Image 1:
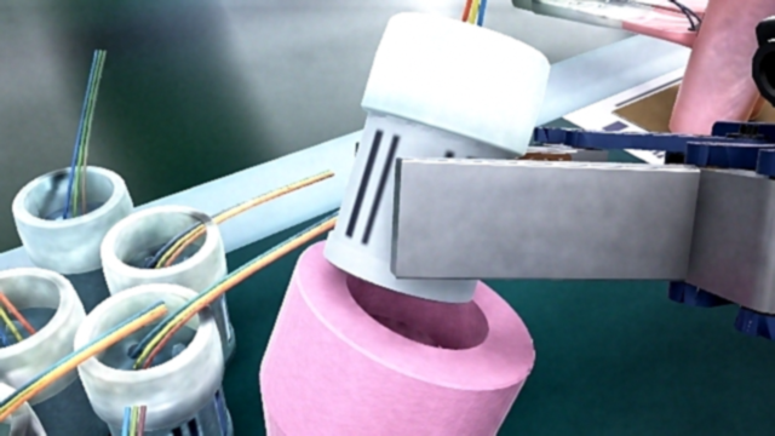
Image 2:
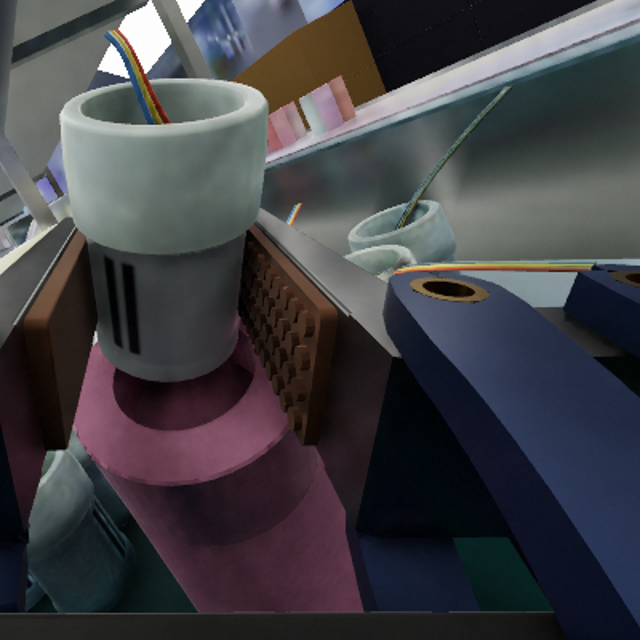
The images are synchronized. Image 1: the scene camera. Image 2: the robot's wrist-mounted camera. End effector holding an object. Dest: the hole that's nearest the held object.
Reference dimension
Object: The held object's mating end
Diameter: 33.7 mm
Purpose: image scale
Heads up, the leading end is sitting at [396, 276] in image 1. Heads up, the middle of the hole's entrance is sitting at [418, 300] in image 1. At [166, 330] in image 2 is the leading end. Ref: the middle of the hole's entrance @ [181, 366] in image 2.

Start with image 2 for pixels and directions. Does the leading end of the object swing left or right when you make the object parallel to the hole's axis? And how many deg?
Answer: 15.2° right

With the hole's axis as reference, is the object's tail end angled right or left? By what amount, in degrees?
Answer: 15.2° right

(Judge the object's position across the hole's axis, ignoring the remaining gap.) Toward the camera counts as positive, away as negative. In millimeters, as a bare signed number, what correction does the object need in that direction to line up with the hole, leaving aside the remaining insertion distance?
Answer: 7.8
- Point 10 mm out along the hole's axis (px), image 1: [434, 263]
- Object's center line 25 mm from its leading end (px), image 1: [431, 166]
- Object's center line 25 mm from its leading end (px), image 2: [164, 241]
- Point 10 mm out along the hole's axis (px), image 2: [169, 337]
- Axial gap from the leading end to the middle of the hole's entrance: 5.5 mm
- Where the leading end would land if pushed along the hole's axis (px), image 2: [172, 345]
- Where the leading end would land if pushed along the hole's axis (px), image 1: [388, 296]
